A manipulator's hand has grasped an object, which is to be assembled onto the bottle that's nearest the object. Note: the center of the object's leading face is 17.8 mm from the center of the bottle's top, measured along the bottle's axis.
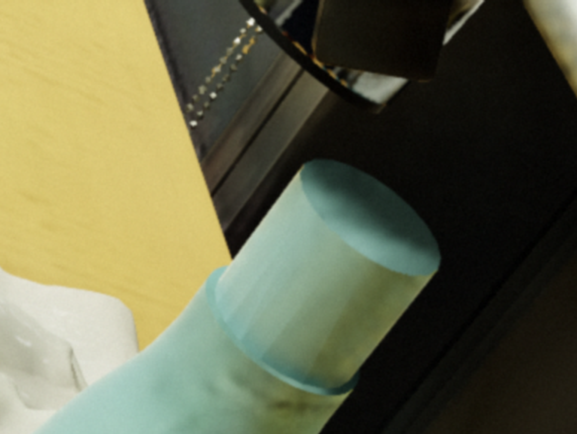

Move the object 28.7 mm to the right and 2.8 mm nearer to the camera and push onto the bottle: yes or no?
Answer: No. Tilt the object's back end 5 degrees to the left and 10 degrees nearer to the camera, pivoting on its leading end. Then make that move, and guide it straight on.

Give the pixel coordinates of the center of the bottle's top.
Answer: [372, 215]

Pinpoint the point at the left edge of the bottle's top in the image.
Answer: [303, 163]

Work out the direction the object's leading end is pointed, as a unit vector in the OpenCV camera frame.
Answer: [-0.66, 0.70, 0.27]

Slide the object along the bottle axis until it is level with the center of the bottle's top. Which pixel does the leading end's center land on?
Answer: [253, 119]

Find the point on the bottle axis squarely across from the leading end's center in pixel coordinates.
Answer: [425, 146]
